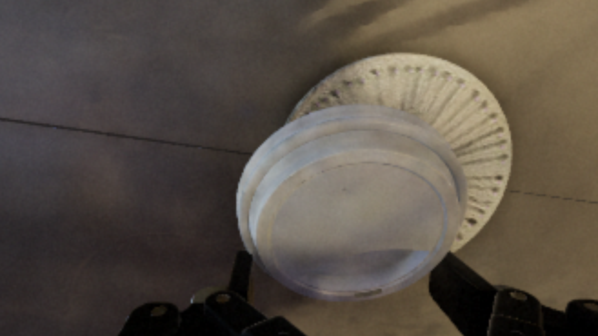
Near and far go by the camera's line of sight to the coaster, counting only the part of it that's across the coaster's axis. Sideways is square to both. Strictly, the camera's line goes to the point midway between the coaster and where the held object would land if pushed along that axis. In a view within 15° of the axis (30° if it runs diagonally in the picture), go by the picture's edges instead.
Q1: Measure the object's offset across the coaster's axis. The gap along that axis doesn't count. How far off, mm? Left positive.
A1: 21.7 mm
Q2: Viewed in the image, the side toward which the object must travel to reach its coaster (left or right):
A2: Right
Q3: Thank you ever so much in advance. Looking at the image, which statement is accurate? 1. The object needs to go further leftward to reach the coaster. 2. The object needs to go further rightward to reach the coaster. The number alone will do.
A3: 2
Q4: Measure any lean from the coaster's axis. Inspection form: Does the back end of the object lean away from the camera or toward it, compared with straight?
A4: The back end leans 12° away from the camera.
